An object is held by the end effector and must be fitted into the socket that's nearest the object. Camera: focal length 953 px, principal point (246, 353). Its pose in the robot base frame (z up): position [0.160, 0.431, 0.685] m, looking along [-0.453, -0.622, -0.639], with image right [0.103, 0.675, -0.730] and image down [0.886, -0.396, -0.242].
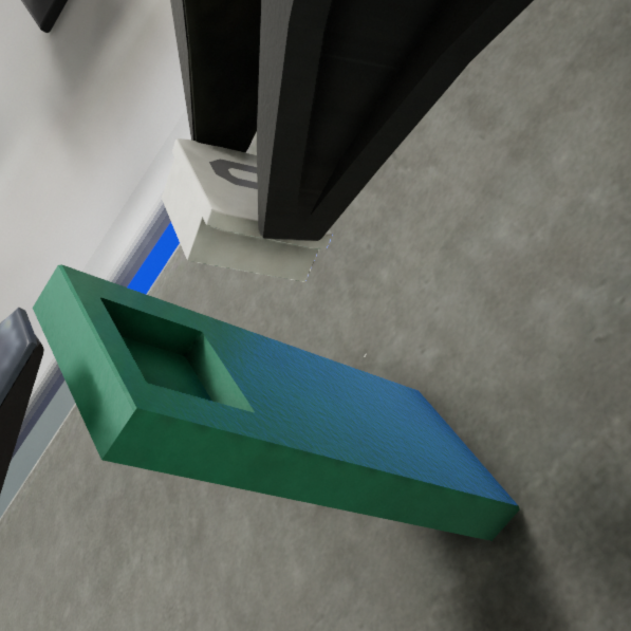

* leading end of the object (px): (231, 239)
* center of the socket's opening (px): (177, 354)
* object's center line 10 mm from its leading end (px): (249, 189)
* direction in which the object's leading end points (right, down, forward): [-0.33, 0.81, 0.49]
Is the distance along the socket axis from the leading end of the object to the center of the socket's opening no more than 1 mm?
no
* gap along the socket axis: 24.3 mm
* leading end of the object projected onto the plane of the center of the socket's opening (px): (160, 345)
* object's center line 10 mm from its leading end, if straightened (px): (262, 192)
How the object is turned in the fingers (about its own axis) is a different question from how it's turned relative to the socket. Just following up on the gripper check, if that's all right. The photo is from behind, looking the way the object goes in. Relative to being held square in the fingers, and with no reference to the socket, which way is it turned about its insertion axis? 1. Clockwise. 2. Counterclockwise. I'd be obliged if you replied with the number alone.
1
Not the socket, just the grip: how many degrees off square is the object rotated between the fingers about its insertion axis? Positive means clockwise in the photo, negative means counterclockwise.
7°
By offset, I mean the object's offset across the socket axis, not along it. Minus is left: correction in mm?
3.5 mm
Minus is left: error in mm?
-3.5 mm
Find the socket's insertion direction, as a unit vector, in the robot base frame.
[0.48, -0.88, 0.00]
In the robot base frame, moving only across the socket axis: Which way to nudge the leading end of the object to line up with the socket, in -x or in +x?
+x
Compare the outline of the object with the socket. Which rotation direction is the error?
Clockwise
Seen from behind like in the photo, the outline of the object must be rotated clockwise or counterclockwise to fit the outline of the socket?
counterclockwise
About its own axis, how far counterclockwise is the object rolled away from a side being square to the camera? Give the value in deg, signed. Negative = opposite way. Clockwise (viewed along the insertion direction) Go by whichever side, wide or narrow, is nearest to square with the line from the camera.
23
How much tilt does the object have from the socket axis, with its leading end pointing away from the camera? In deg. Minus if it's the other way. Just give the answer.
9
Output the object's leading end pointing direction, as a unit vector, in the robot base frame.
[0.46, -0.84, -0.27]
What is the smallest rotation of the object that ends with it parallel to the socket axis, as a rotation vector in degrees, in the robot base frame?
[-14, -7, 0]
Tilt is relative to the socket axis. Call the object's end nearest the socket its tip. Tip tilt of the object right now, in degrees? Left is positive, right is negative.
-12°
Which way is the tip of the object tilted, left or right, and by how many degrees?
Right, 12 degrees
